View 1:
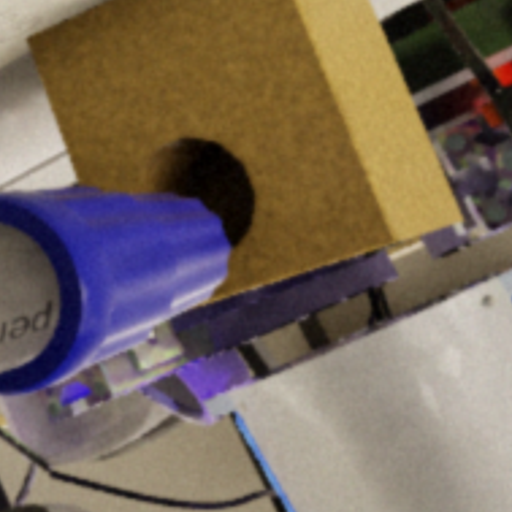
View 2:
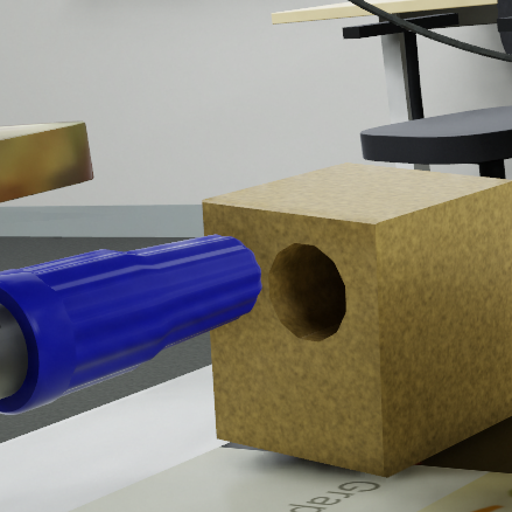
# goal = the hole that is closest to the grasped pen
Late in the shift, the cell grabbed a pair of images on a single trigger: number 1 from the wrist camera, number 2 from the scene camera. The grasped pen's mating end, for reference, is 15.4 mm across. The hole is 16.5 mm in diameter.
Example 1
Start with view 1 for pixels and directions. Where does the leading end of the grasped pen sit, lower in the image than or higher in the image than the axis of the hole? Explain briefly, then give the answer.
Leading end at (181, 248), hole at (193, 199)
Gap along the axis ≈ 15.5 mm
Pushed straight in, it lands at (223, 238)
Its miss has a component of 44.1 px down in the image
Scale that way ≈ 7.59 px/mm
Offset = 44.1 / 7.59 = 5.8 mm
=> lower

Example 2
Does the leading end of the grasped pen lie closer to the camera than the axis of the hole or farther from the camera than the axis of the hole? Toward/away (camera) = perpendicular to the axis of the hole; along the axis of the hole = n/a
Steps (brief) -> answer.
View 1: leading end at (181, 248), hole at (193, 199)
View 2: leading end at (233, 274), hole at (306, 292)
Let g be the gap along the axis, d the offset away from view 1's camera, and s the offset downward in view 1
s ≈ 5.8 mm
In view 1 it looks 2.5 mm out along the axis: 0.35 g + 0.94 d - 0.04 s = 2.5
In view 2 it looks 10.0 mm out along the axis: 0.67 g - 0.64 d - 0.37 s = 10.0
Solving: g = 15.4 mm, d = -2.8 mm
=> closer
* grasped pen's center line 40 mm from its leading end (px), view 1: (39, 283)
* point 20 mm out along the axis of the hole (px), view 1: (135, 208)
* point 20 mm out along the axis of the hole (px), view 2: (226, 320)
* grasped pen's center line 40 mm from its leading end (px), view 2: (47, 331)
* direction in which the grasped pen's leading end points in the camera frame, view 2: [0.57, -0.23, 0.79]
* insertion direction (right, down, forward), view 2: [0.58, -0.24, 0.78]
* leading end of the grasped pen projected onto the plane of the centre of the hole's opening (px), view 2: (296, 255)
